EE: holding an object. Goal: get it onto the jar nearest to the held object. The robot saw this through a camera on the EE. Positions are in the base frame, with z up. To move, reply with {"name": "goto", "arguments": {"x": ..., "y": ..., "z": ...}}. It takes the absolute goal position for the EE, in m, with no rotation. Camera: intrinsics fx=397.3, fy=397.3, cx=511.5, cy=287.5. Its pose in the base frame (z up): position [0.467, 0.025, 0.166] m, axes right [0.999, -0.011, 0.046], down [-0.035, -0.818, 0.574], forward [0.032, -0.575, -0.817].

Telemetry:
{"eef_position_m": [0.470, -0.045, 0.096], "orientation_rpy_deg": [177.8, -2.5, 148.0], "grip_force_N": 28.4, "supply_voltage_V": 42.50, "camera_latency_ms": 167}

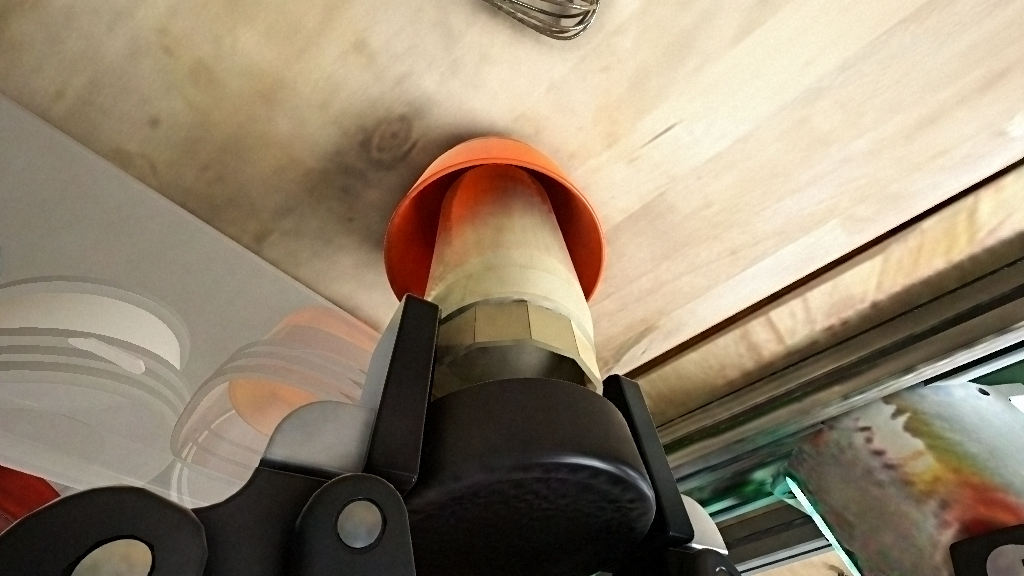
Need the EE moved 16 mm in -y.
{"name": "goto", "arguments": {"x": 0.470, "y": -0.061, "z": 0.096}}

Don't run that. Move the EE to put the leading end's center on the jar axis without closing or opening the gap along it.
{"name": "goto", "arguments": {"x": 0.470, "y": -0.045, "z": 0.096}}
